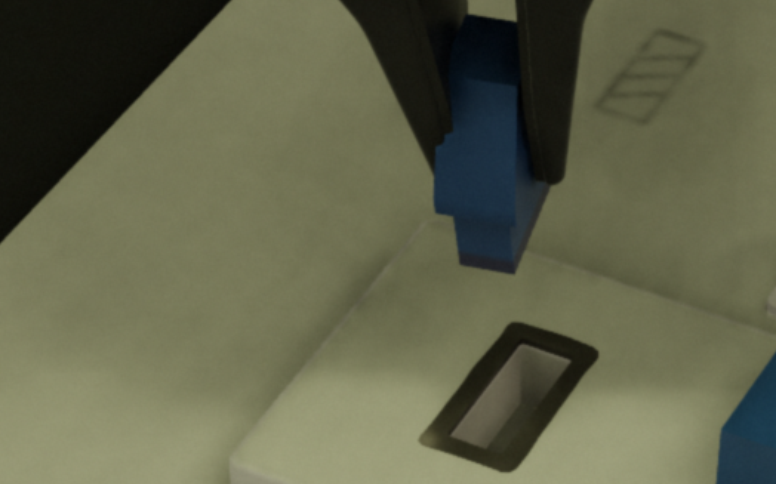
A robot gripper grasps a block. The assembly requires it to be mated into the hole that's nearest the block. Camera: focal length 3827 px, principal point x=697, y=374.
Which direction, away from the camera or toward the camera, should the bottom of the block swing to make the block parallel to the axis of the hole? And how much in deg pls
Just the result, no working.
Toward, 6°
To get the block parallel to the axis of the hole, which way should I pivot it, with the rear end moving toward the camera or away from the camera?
Away
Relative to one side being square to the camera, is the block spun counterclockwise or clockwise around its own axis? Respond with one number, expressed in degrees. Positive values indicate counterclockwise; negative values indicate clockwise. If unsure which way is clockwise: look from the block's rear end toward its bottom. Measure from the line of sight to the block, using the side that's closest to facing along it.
-22
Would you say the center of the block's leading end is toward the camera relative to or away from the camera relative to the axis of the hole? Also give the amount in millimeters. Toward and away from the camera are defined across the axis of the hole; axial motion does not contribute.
Toward, 0.3 mm
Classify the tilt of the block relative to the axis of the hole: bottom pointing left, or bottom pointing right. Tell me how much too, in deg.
Right, 5°
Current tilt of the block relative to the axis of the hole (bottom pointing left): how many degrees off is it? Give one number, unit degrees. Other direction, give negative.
-5
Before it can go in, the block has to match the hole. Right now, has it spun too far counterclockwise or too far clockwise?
counterclockwise
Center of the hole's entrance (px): x=511, y=395
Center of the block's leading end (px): x=511, y=211
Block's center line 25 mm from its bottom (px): x=491, y=54
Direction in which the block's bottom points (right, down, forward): [0.05, 0.66, 0.75]
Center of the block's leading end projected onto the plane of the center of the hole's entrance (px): x=511, y=396
